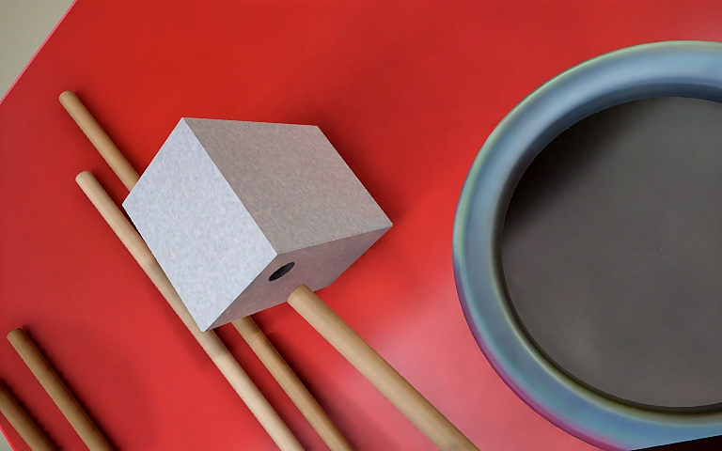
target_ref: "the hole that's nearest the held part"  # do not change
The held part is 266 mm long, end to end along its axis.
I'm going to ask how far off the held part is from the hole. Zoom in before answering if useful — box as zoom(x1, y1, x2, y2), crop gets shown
zoom(190, 250, 370, 430)
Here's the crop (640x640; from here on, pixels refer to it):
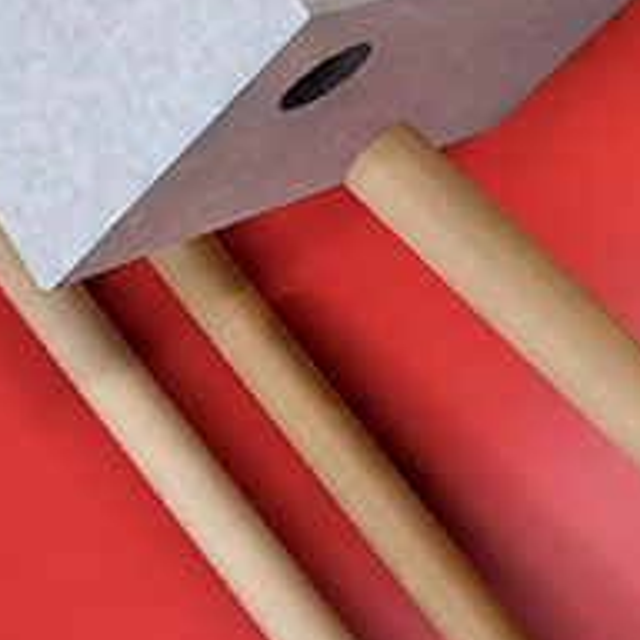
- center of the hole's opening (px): [325, 77]
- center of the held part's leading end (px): [373, 149]
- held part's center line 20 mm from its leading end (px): [564, 332]
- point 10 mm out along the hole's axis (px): [400, 186]
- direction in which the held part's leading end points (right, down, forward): [-0.73, -0.64, 0.24]
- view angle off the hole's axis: 75 degrees
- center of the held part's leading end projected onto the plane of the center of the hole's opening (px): [333, 91]

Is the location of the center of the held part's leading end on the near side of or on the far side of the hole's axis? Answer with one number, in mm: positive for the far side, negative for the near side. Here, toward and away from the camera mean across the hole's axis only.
+4.6

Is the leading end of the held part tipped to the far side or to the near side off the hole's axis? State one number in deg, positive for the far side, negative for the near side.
+2

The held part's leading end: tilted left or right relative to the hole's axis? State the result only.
left

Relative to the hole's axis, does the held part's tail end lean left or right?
right
